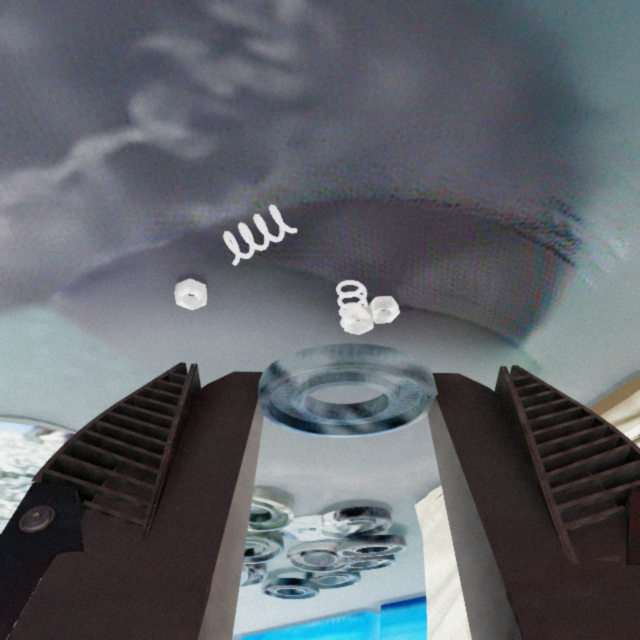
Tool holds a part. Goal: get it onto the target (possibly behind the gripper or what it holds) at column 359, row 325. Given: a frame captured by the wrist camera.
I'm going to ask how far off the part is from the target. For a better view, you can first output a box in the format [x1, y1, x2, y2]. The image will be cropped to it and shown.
[210, 250, 450, 490]
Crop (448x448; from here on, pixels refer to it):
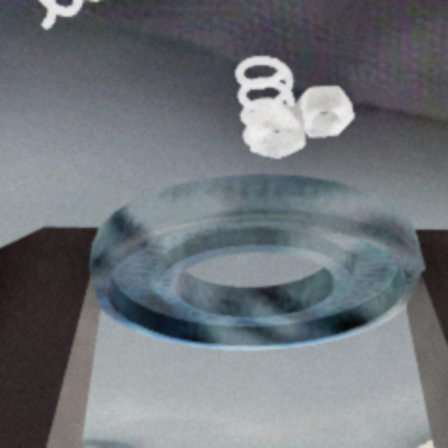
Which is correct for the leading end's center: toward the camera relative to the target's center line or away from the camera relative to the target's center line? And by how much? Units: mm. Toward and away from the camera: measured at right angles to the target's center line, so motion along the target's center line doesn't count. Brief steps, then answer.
Leading end at (253, 255), target at (279, 140)
Gap along the axis ≈ 23.1 mm
Pushed straight on, it lands at (240, 137)
Its miss has a component of 7.8 px toward the camera
Scale that way ≈ 4.02 px/mm
Offset = 7.8 / 4.02 = 1.9 mm
Answer: 1.9 mm toward
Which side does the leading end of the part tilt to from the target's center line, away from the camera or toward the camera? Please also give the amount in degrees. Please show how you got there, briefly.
If it were straight, the part would be seen about 56° from end-on
It's seen about 65° from end-on
Its rear end leans 65 - 56 = 9° away from the camera, so its leading end points toward the camera
Answer: 9° toward
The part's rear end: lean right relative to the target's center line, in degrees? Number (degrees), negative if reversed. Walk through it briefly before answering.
Leading end at (253, 255)
10 mm back along its center line: (256, 320)
If it were straight, that would be at (260, 315)
The difference has a component of 5.0 px left
At about 7.18 px/mm, that's 5.0 / 7.18 = 0.7 mm
Its rear end leans asin(0.7 / 10) = 4° that way, so its leading end points right
Answer: -4
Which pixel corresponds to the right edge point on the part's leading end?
(418, 246)
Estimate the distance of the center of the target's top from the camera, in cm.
14.8 cm
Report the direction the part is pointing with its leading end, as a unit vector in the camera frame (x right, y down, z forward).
[0.00, -0.84, 0.55]
